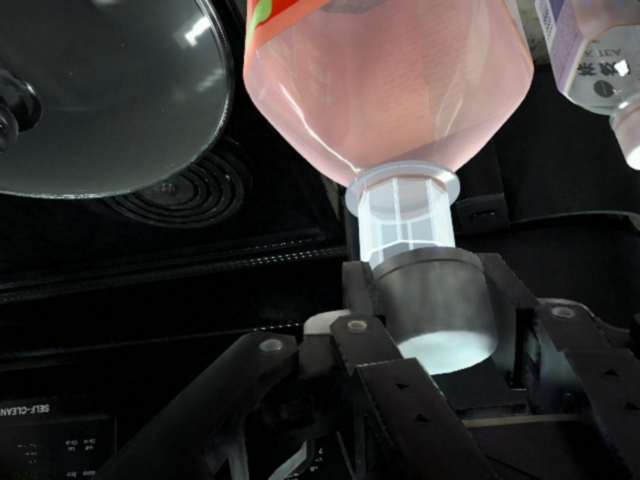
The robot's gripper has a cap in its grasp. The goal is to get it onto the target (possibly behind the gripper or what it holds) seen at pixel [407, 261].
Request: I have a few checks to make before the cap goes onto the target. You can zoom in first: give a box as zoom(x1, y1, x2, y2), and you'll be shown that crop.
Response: zoom(280, 180, 490, 390)
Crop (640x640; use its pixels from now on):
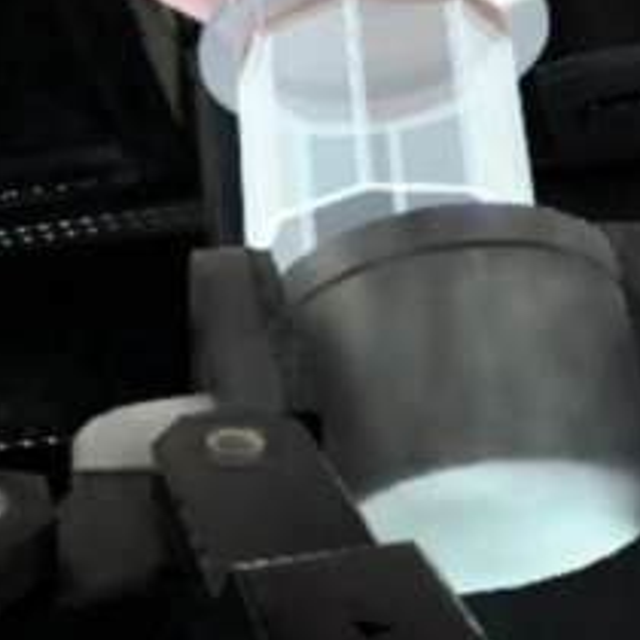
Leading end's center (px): (438, 292)
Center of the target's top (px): (387, 249)
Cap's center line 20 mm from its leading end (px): (477, 494)
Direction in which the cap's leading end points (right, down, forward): [-0.07, -0.82, 0.57]
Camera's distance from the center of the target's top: 16.6 cm
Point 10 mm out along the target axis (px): (398, 349)
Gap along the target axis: 4.1 mm
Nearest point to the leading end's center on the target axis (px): (392, 289)
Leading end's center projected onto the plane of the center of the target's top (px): (433, 251)
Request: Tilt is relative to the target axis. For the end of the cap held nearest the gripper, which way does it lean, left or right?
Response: right
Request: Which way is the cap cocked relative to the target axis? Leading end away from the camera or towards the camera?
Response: Away
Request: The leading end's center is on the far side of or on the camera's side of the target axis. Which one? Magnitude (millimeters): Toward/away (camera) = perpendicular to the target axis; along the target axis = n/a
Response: Far side, 1.4 mm
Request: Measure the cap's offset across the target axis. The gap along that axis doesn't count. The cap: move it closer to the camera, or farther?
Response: Closer
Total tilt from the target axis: 6°
